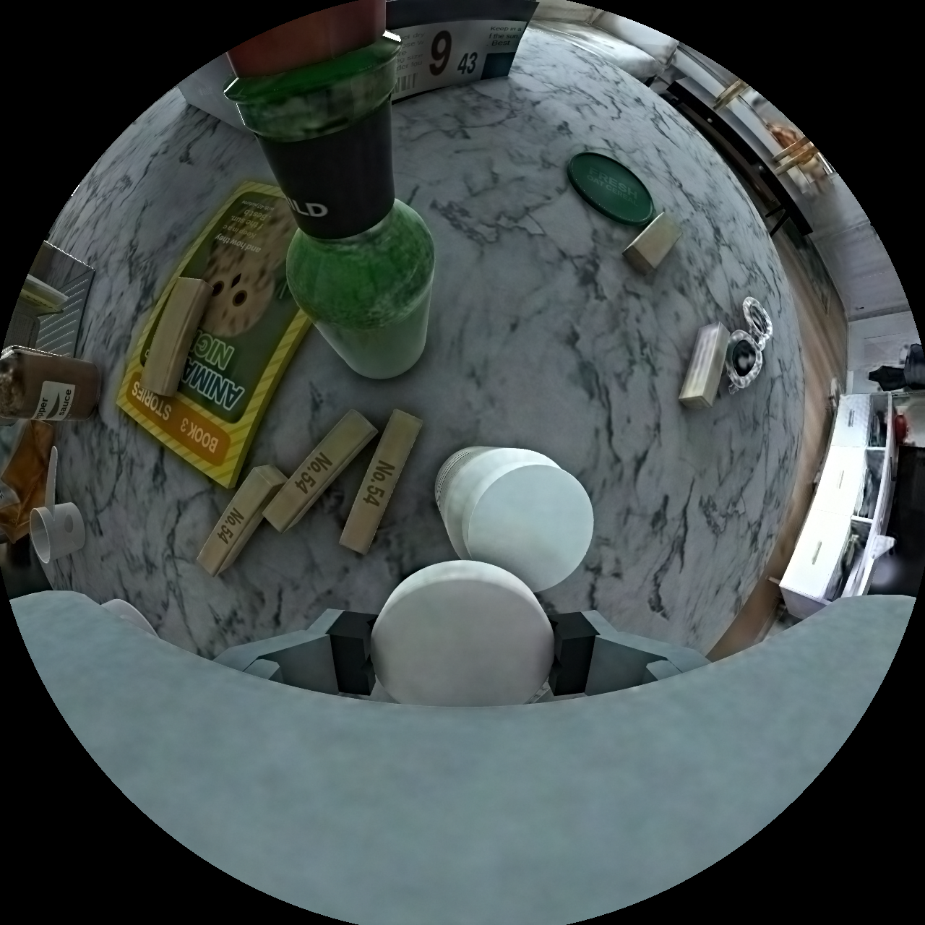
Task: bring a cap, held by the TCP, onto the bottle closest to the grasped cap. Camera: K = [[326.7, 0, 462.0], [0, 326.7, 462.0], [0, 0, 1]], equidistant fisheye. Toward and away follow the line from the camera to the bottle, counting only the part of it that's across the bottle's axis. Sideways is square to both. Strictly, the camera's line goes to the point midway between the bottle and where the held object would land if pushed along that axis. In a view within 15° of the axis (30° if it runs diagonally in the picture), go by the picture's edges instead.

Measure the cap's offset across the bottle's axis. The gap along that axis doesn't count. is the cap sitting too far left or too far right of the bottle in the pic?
too far left
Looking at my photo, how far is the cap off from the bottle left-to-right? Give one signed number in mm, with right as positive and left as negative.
-34.0 mm
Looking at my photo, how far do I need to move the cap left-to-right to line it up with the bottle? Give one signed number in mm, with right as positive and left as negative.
+34.0 mm
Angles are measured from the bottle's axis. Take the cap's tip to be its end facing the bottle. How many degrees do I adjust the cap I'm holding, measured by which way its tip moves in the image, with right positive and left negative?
-5°
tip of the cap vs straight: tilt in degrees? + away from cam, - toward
+8°
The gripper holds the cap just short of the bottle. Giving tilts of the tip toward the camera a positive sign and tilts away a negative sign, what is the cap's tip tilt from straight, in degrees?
-8°
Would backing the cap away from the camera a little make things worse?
Yes
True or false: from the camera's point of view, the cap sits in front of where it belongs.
False
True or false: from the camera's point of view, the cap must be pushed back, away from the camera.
False
